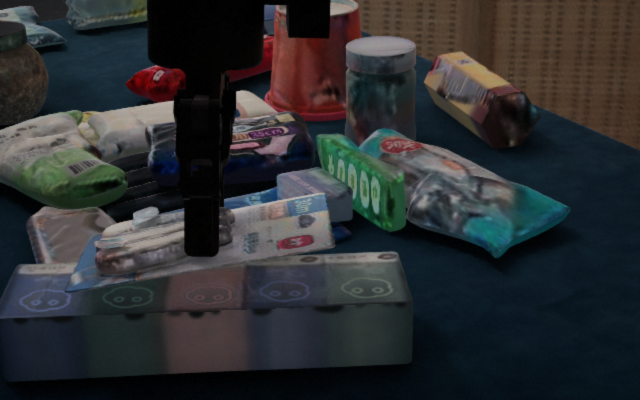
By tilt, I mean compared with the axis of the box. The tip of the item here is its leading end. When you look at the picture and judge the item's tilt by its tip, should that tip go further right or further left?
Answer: The tip should go further left.
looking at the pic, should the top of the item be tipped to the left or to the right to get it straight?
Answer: right
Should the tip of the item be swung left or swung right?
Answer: It should be swung left.
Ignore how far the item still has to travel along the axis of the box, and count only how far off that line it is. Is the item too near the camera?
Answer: No
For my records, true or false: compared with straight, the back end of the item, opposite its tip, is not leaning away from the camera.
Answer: False
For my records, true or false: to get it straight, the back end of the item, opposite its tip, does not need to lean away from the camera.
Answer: True
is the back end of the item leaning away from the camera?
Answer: yes
